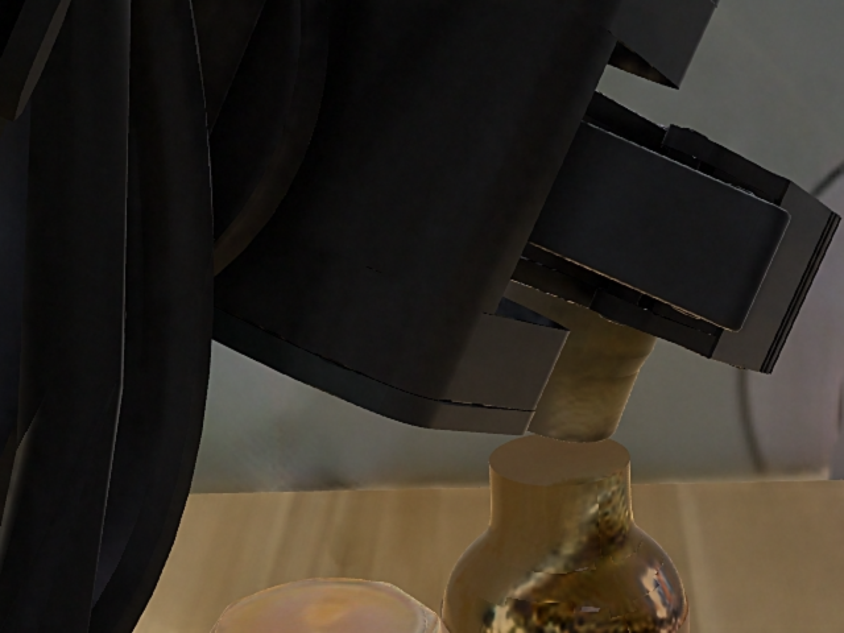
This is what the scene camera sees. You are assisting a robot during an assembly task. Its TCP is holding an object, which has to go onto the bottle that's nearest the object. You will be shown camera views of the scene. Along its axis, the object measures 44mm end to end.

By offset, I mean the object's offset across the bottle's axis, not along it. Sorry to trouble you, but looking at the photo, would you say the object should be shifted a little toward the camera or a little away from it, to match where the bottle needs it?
away
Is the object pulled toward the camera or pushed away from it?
pulled
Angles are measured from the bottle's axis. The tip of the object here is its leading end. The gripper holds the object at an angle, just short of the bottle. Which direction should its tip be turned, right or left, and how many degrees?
Right, 19 degrees
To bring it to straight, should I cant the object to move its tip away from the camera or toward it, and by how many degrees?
Tip toward the camera, 2°
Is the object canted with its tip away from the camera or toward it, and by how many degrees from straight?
Tip away from the camera, 2°
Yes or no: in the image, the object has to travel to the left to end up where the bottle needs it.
No
